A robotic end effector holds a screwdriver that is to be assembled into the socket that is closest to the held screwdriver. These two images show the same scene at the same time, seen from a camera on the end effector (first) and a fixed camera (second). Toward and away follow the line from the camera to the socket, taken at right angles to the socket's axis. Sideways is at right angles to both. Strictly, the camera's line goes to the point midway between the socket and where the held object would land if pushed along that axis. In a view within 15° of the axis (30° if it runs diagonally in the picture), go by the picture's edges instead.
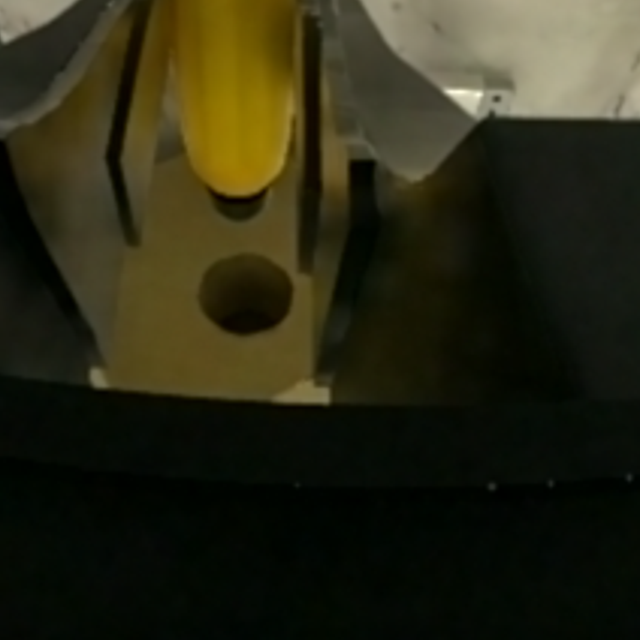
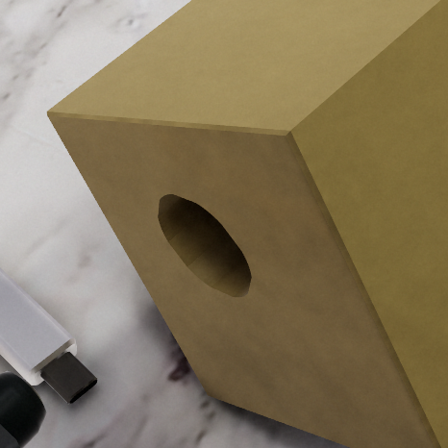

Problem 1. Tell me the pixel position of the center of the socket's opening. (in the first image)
[245, 293]

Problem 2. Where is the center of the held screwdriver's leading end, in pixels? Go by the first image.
[239, 206]

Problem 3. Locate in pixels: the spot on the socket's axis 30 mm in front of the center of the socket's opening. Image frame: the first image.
[243, 223]

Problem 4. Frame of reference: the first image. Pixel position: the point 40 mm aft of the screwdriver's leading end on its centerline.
[234, 65]

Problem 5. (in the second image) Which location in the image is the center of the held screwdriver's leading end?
[30, 389]

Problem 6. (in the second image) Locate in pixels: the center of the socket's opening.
[203, 246]

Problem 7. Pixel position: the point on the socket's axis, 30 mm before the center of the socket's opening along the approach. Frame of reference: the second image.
[81, 355]

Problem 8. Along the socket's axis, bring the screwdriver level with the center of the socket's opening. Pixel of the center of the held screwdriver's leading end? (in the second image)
[204, 236]

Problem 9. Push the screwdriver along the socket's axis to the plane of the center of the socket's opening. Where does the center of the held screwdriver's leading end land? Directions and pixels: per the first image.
[243, 305]

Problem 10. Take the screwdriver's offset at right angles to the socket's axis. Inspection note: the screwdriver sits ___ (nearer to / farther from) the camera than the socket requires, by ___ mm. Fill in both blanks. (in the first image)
Nearer to, 3.3 mm

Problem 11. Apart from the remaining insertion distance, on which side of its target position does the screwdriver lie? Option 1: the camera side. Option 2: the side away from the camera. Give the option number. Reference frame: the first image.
1

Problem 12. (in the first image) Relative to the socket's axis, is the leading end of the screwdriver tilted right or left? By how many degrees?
Right, 0.1°

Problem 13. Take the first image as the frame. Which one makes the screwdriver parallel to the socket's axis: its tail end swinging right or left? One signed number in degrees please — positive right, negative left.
0.1

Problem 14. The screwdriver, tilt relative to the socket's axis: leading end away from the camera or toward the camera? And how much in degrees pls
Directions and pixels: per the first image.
Toward, 1.0°

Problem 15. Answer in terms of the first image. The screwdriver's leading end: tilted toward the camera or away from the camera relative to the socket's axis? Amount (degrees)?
Toward, 1.0°
